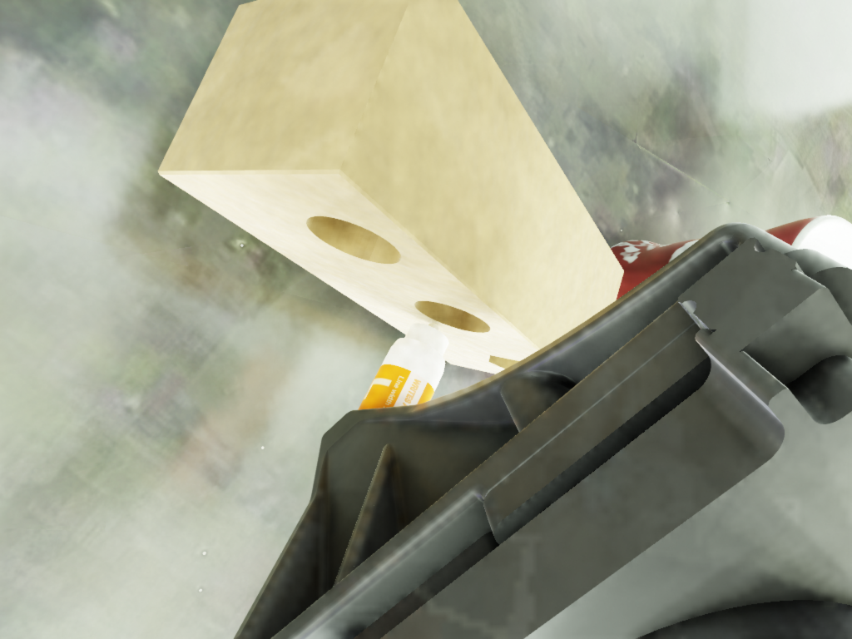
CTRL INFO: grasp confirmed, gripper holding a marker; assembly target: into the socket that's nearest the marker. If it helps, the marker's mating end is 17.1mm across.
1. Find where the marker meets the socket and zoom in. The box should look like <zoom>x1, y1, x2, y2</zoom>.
<zoom>360, 280, 560, 480</zoom>
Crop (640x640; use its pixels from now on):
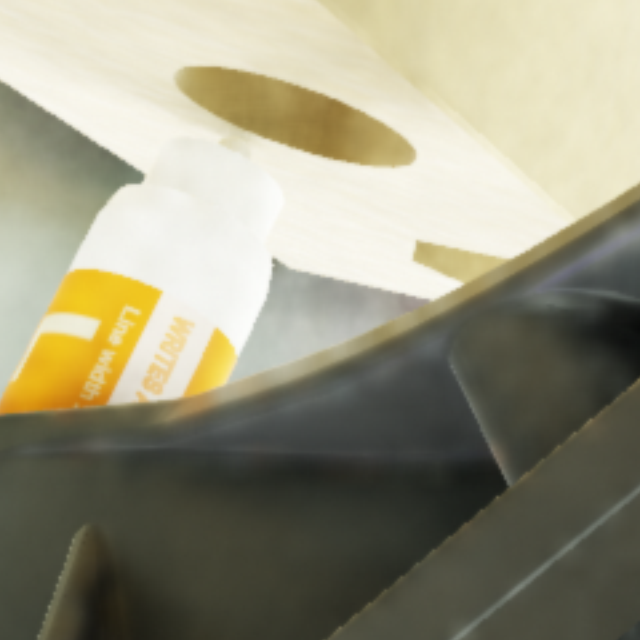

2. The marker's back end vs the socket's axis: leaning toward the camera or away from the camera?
Toward

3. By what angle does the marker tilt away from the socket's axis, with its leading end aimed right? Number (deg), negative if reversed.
6

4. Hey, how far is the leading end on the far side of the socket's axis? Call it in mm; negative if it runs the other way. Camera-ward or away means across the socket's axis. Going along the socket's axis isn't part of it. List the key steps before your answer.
Leading end at (239, 140), socket at (294, 118)
Gap along the axis ≈ 1.3 mm
Pushed straight in, it lands at (244, 127)
Its miss has a component of 25.3 px away from the camera
Scale that way ≈ 2.54 px/mm
Offset = 25.3 / 2.54 = 10.0 mm
Final answer: 10.0

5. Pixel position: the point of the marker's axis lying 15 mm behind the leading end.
(172, 274)

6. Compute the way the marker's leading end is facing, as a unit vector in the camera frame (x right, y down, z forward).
[0.41, -0.81, 0.42]

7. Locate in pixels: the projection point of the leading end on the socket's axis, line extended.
(289, 131)

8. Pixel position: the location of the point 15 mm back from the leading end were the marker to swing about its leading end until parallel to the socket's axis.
(186, 290)
